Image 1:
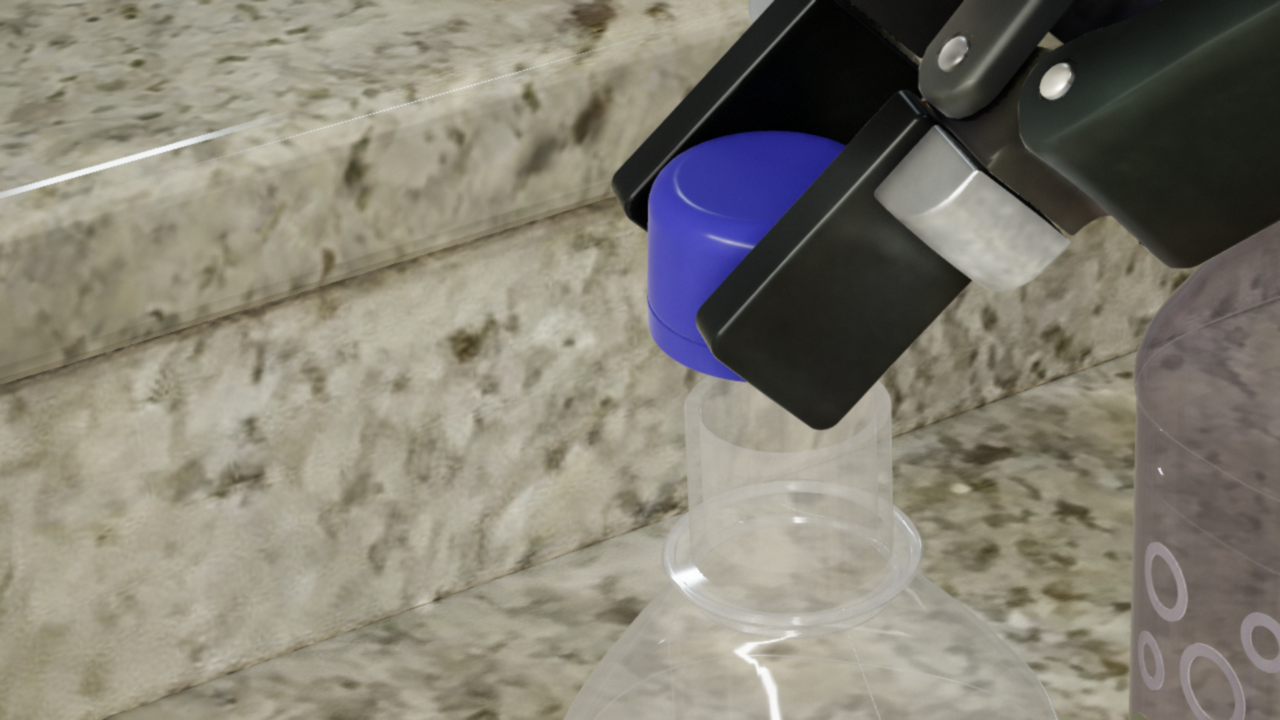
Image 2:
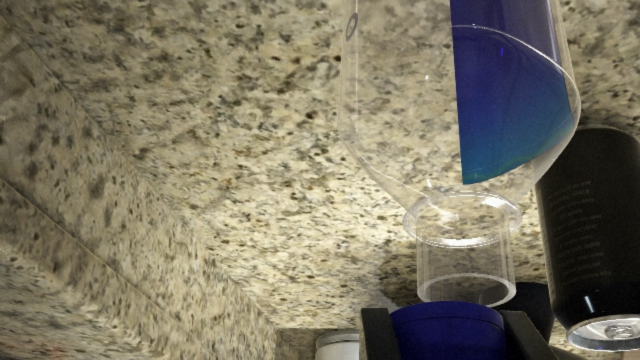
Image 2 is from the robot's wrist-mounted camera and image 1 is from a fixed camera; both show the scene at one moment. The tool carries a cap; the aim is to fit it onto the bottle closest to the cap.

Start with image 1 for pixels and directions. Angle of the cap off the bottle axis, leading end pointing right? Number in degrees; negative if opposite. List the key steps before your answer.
Leading end at [770, 320]
10 mm back along its center line: [769, 248]
If it were straight, that would be at [768, 247]
The difference has a component of 1.4 px right
At about 8.31 px/mm, that's 1.4 / 8.31 = 0.2 mm
Its rear end leans asin(0.2 / 10) = 1° that way, so its leading end points left
So: -1

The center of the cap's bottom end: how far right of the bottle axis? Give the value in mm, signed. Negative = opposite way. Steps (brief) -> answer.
Leading end at [770, 320], bottle at [787, 406]
Gap along the axis ≈ 8.5 mm
Pushed straight on, it lands at [772, 380]
Its miss has a component of 13.7 px left
Scale that way ≈ 8.18 px/mm
Offset = 13.7 / 8.18 = 1.7 mm
So: -1.7

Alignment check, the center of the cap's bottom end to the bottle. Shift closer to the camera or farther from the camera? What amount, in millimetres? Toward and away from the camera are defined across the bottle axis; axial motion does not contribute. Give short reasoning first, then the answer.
Image 1: leading end at [770, 320], bottle at [787, 406]
Image 2: leading end at [442, 322], bottle at [466, 292]
Let g be the gap along the axis, d the offset away from image 1's camera, and s the offset to the right in image 1
s ≈ -1.7 mm
In image 1 it looks 10.6 mm out along the axis: 0.86 g + 0.51 d = 10.6
In image 2 it looks -6.4 mm across the axis (right is positive): -0.87 d + 0.5 s = -6.4
Solving: g = 8.5 mm, d = 6.4 mm
So: 6.4 mm closer

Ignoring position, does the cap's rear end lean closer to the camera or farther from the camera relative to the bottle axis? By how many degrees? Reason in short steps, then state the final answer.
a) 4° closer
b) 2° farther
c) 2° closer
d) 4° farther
Leading end at [770, 320]
10 mm back along its center line: [769, 248]
If it were straight, that would be at [768, 247]
The difference has a component of 1.1 px closer to the camera
At about 3.9 px/mm, that's 1.1 / 3.9 = 0.3 mm
Its rear end leans asin(0.3 / 10) = 2° that way, so its leading end points farther from the camera
So: c
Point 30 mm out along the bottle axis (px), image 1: [780, 186]
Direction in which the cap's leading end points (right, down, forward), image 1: [0.03, 0.85, 0.52]
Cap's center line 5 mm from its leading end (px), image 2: [443, 341]
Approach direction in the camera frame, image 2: [0.06, -0.85, 0.53]
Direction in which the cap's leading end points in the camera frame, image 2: [0.03, -0.85, 0.53]
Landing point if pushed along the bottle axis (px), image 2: [440, 290]

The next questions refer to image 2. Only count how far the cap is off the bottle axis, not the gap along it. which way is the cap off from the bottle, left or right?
left
